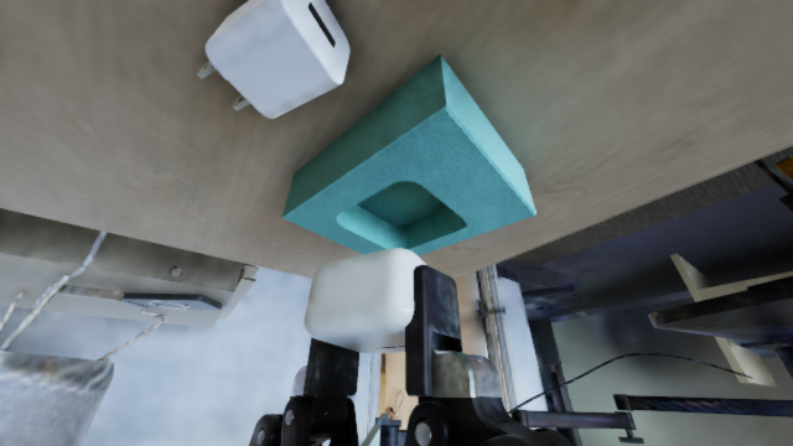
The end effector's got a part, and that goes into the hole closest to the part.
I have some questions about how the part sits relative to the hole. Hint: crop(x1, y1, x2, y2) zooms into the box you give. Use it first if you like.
crop(240, 110, 520, 390)
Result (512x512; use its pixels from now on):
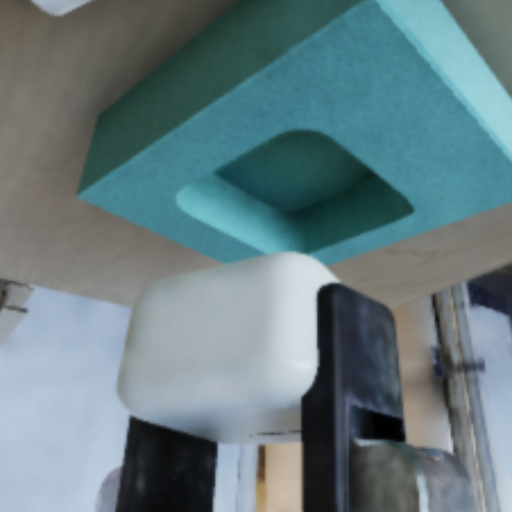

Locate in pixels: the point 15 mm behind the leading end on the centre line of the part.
(259, 361)

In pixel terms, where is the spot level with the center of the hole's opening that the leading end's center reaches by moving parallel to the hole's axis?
(267, 200)

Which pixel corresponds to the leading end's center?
(263, 297)

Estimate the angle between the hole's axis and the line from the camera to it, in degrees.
58 degrees

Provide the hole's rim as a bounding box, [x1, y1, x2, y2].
[161, 117, 423, 262]

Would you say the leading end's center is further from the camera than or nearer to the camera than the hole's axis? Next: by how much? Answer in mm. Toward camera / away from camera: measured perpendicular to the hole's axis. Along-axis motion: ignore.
nearer, 2.3 mm

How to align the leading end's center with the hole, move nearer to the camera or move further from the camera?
further

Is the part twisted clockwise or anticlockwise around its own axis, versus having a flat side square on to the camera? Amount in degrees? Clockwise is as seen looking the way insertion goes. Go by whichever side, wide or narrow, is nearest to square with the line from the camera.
anticlockwise, 32 degrees

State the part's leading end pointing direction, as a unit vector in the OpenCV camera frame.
[0.03, -0.83, 0.56]

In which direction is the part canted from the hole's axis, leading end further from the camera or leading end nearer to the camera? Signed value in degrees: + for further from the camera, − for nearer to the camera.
2

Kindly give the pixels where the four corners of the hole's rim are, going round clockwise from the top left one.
(161, 200), (307, 117), (423, 211), (284, 262)

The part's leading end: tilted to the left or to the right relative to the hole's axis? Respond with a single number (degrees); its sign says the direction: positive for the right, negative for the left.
1

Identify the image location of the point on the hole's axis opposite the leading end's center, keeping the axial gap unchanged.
(292, 301)

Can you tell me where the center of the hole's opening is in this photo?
(293, 206)

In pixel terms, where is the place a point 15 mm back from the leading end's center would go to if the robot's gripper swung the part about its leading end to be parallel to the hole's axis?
(260, 361)

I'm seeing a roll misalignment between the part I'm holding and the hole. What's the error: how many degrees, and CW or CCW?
13° CW

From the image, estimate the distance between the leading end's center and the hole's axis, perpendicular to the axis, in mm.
7.3 mm
